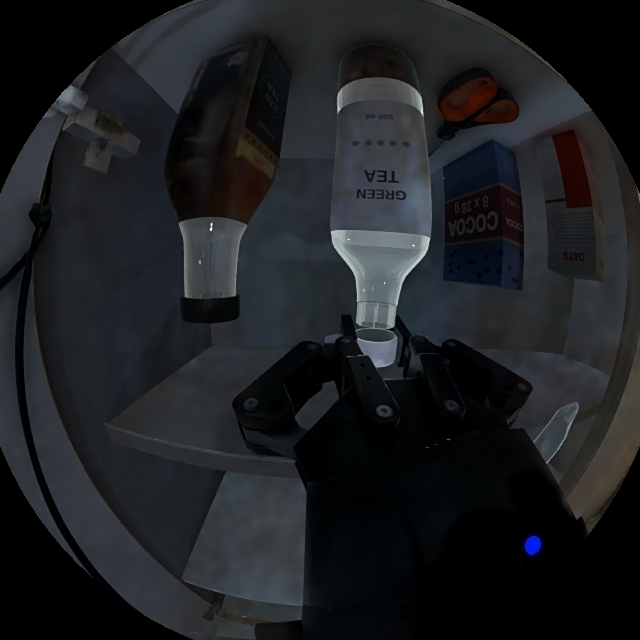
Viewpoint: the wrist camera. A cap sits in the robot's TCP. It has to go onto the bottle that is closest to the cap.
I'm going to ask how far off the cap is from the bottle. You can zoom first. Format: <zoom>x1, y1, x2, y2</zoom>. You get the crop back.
<zoom>330, 280, 430, 380</zoom>
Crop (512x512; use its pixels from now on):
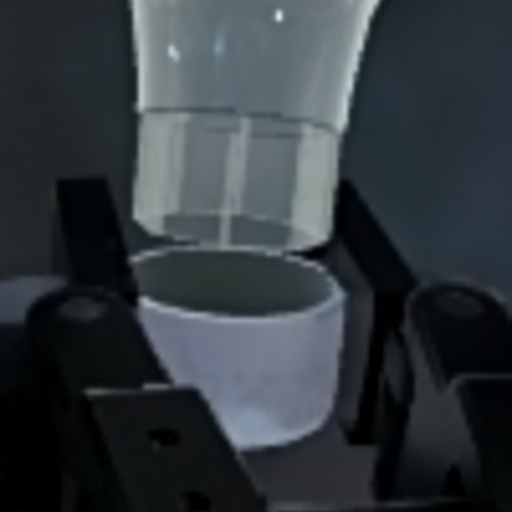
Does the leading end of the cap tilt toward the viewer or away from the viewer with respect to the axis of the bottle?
Toward
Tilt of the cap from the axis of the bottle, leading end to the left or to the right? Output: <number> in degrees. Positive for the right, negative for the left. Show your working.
Leading end at x=228, y=280
10 mm back along its center line: x=223, y=353
If it were straight, that would be at x=219, y=355
The difference has a component of 3.5 px to the right
At about 7.68 px/mm, that's 3.5 / 7.68 = 0.5 mm
Its tail end leans asin(0.5 / 10) = 3° that way, so its leading end points to the left
Answer: -3
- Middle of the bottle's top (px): x=230, y=229
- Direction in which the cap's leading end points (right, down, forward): [0.00, -0.97, -0.26]
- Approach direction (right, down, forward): [0.06, -0.98, -0.19]
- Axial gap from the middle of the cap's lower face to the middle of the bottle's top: 6.5 mm
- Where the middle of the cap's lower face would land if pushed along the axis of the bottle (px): x=234, y=229
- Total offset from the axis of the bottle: 0.5 mm
